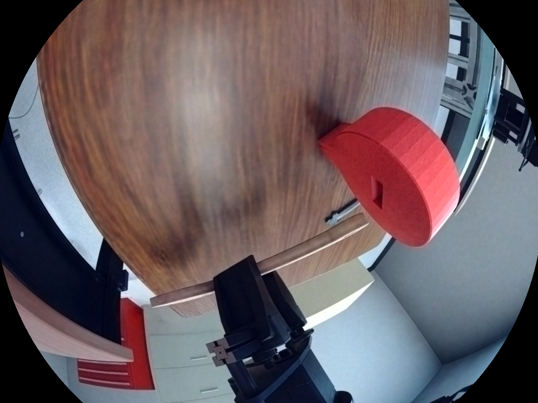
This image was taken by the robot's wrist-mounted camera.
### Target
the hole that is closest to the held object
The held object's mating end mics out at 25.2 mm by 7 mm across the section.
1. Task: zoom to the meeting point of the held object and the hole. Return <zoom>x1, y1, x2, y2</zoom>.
<zoom>240, 110, 460, 330</zoom>
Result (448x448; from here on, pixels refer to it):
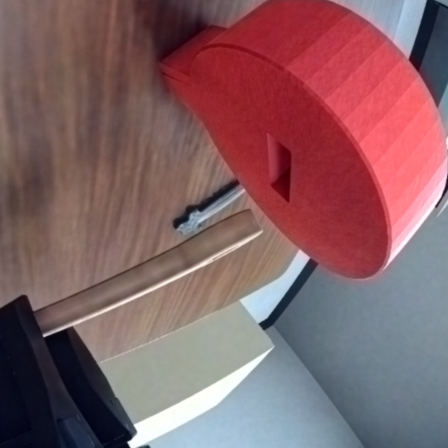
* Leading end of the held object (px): [256, 221]
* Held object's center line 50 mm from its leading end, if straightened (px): [110, 332]

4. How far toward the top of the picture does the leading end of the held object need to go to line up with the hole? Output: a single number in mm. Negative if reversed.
6.4

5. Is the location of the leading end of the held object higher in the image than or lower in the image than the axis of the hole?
Lower

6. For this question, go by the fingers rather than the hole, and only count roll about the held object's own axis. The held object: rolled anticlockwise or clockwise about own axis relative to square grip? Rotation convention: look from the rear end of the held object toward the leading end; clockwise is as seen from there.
Clockwise

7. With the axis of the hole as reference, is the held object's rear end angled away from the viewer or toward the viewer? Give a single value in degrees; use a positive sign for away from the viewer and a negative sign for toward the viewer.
1
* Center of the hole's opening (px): [279, 170]

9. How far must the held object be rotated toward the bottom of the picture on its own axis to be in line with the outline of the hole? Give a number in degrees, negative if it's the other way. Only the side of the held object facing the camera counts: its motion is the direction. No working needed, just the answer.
-19

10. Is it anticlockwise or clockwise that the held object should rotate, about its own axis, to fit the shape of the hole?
Anticlockwise

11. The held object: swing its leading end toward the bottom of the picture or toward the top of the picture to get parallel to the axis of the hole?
Up

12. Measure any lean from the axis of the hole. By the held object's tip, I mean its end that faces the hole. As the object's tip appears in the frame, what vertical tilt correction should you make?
Tip tilted up
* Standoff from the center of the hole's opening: 14.6 mm
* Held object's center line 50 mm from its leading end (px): [94, 302]
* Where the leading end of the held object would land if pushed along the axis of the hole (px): [293, 188]
